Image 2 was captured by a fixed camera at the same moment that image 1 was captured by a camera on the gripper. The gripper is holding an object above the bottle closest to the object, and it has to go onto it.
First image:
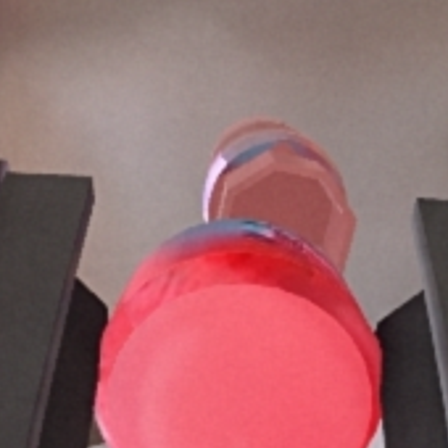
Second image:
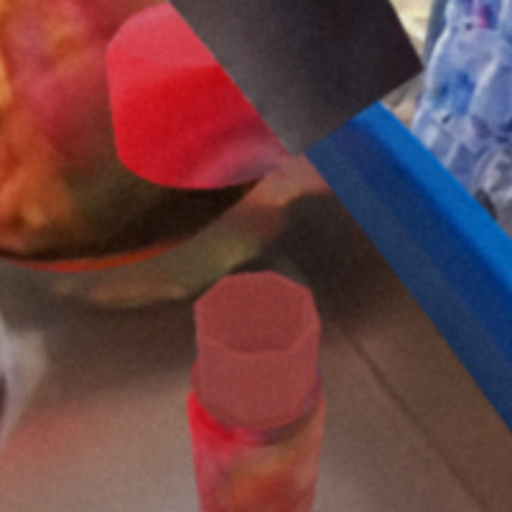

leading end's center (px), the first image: (237, 337)
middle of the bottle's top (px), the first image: (286, 232)
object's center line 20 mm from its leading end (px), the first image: (239, 414)
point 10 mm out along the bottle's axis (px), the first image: (291, 246)
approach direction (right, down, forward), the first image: [-0.03, -0.23, 0.97]
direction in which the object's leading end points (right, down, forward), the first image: [-0.02, -0.24, 0.97]
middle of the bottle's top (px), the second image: (256, 313)
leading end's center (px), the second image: (206, 138)
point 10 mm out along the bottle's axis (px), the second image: (256, 273)
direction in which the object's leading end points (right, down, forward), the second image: [-0.04, 0.62, 0.78]
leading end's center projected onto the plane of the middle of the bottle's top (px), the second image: (213, 291)
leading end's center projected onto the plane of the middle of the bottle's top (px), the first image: (234, 264)
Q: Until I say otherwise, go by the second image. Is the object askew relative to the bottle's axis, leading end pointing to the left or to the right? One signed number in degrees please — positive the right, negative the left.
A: 0
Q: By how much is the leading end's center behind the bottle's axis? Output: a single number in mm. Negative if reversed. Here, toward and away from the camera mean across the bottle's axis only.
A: 6.2
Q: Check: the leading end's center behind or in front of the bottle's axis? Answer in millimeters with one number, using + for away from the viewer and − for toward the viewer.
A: 6.2
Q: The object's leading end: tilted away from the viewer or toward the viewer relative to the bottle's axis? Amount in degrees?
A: 0 degrees
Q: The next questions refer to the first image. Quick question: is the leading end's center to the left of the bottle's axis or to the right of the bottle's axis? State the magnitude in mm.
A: left, 8.6 mm
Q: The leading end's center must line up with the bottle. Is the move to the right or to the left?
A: right
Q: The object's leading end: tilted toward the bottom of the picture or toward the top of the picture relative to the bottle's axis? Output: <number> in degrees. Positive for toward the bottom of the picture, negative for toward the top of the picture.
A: 0
